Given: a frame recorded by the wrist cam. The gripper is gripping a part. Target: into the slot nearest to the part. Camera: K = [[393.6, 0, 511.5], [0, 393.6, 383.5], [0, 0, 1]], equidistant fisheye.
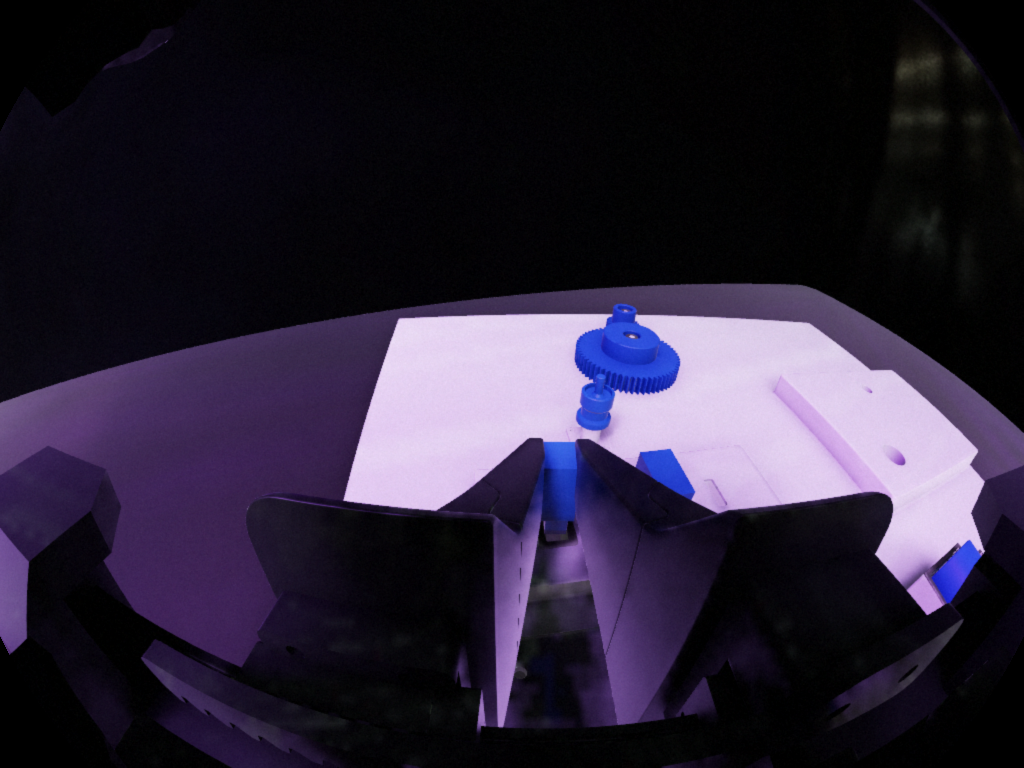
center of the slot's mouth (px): (552, 516)
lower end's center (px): (553, 509)
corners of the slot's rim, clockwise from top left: (536, 495), (558, 494), (569, 539), (546, 542)
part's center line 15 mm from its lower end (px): (557, 480)
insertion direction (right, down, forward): [-0.03, 0.84, 0.55]
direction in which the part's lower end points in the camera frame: [0.01, 0.79, 0.61]
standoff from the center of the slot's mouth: 6 mm
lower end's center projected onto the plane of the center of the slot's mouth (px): (551, 521)
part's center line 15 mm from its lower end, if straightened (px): (559, 477)
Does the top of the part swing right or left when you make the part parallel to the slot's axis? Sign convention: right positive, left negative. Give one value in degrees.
1
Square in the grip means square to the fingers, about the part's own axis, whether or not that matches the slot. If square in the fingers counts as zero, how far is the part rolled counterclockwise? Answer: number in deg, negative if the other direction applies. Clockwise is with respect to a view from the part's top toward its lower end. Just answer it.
1
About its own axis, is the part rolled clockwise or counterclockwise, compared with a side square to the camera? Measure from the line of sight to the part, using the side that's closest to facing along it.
counterclockwise
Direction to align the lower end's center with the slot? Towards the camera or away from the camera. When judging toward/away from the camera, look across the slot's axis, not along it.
away
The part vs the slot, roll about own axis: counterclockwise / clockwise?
clockwise
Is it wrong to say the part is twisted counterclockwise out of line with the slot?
Yes
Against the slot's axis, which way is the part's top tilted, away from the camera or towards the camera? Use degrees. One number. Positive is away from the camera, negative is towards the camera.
-5
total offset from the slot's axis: 2 mm
